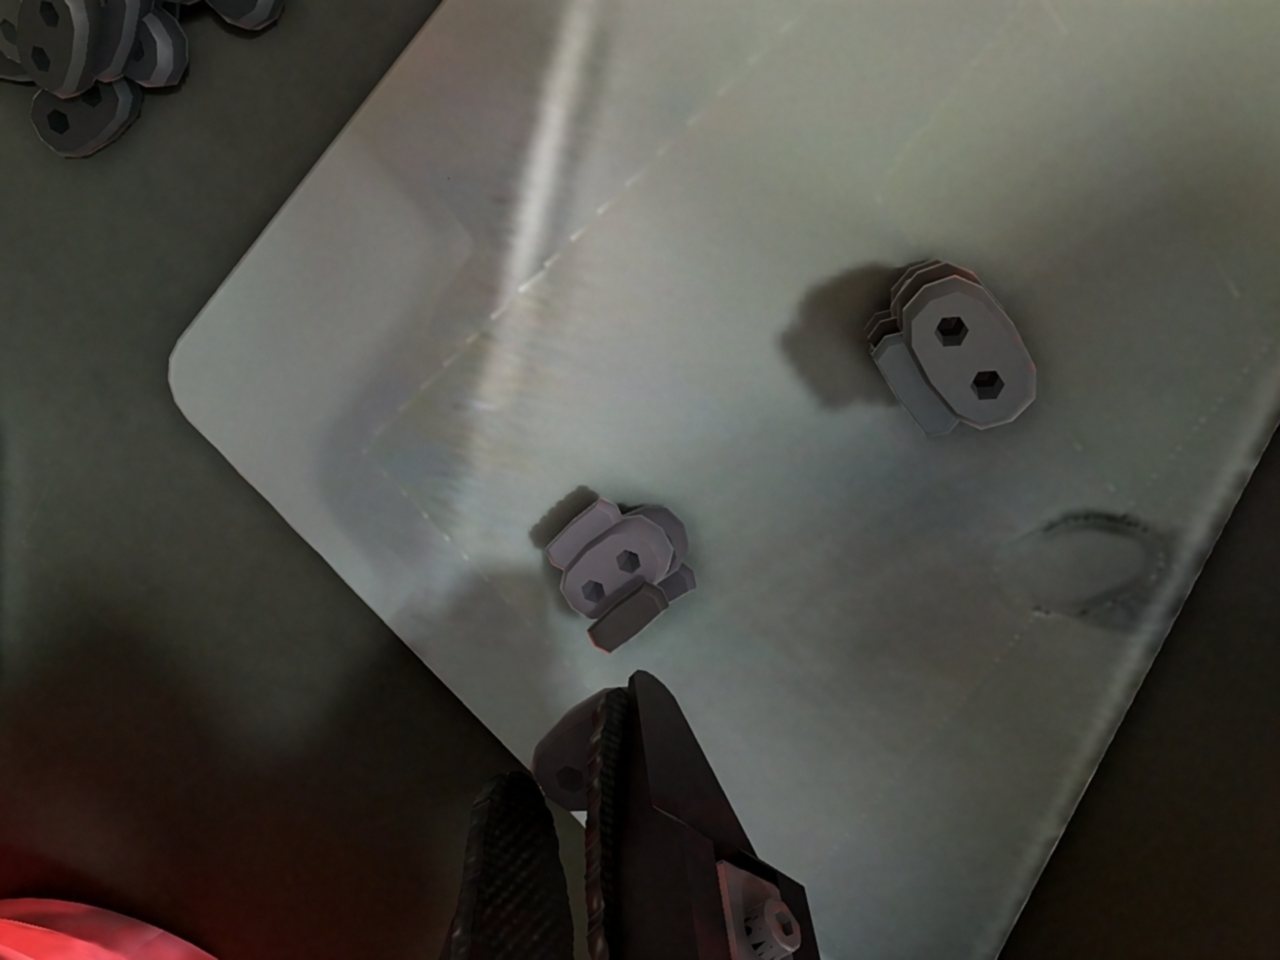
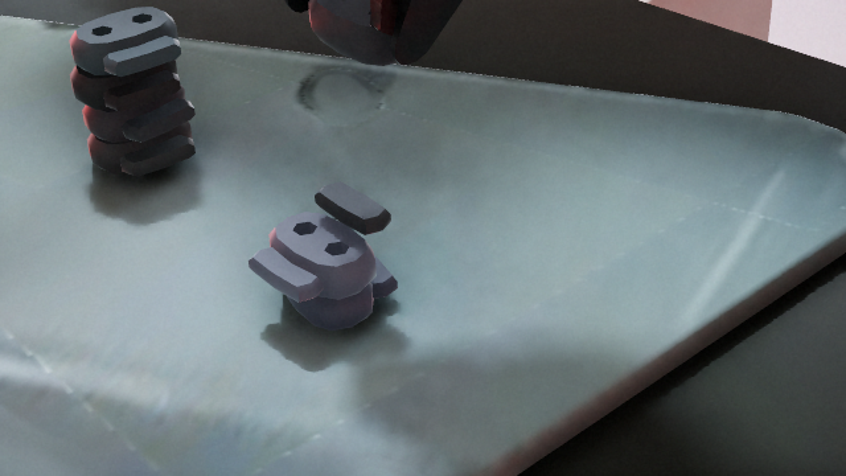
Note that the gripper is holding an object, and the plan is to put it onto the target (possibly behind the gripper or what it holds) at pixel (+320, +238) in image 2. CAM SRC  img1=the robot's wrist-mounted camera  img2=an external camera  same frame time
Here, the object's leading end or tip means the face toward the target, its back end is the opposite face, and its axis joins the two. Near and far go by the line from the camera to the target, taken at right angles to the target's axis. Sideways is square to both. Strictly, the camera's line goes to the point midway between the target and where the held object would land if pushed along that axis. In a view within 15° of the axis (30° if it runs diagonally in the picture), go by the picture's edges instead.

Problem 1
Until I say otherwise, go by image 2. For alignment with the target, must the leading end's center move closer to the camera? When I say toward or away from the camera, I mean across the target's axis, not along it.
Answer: Yes
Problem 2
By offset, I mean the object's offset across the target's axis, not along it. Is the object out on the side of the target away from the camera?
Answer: Yes
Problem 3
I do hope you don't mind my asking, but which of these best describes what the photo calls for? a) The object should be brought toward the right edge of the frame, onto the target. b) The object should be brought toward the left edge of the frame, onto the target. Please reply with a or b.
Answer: b
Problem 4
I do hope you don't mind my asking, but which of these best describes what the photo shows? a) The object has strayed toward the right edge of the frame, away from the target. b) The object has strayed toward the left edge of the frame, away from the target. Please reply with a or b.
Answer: a
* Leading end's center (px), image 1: (606, 736)
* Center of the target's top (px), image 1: (611, 576)
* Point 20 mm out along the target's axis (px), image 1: (577, 626)
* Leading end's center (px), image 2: (366, 41)
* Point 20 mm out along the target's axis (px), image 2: (312, 142)
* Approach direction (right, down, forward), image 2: [0.03, 0.82, 0.57]
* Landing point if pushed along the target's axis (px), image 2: (376, 210)
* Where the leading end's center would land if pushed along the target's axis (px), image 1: (659, 630)
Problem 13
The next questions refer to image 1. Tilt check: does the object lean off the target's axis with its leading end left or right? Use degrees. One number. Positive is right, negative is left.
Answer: 1
